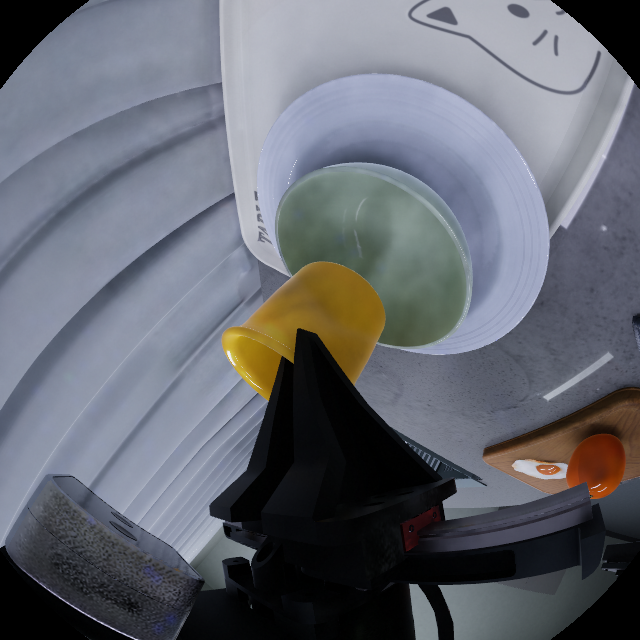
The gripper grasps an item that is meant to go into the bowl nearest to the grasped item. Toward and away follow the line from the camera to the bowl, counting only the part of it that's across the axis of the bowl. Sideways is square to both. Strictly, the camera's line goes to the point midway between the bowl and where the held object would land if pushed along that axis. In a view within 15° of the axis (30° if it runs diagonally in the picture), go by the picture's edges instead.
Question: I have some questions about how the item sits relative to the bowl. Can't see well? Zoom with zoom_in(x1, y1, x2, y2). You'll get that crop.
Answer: zoom_in(120, 50, 490, 420)
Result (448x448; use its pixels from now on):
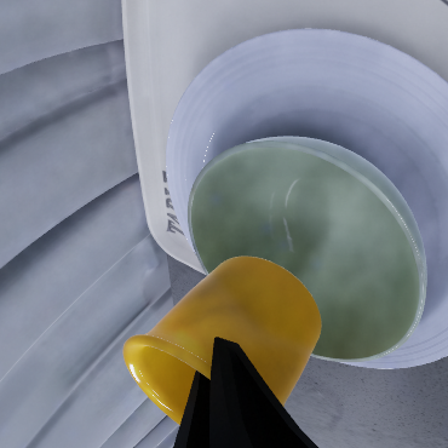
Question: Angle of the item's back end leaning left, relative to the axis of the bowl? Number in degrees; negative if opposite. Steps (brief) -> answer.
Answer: Leading end at [264, 307]
20 mm back along its center line: [246, 331]
If it were straight, that would be at [244, 332]
The difference has a component of 0.8 px right
At about 1.92 px/mm, that's 0.8 / 1.92 = 0.4 mm
Its back end leans asin(0.4 / 20) = 1° that way, so its leading end points left
=> -1
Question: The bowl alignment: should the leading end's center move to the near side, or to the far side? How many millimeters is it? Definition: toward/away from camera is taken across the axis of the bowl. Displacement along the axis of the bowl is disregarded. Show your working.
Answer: Leading end at [264, 307], bowl at [291, 271]
Gap along the axis ≈ 11.6 mm
Pushed straight in, it lands at [275, 294]
Its miss has a component of 27.9 px to the far side
Scale that way ≈ 1.15 px/mm
Offset = 27.9 / 1.15 = 24.3 mm
=> 24.3 mm to the near side
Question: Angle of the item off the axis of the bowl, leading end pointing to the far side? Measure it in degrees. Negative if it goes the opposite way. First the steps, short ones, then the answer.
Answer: If it were straight, the item would be seen about 56° from end-on
It's seen about 50° from end-on
Its back end leans 56 - 50 = 6° to the near side, so its leading end points to the far side
=> +6
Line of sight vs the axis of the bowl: 49°
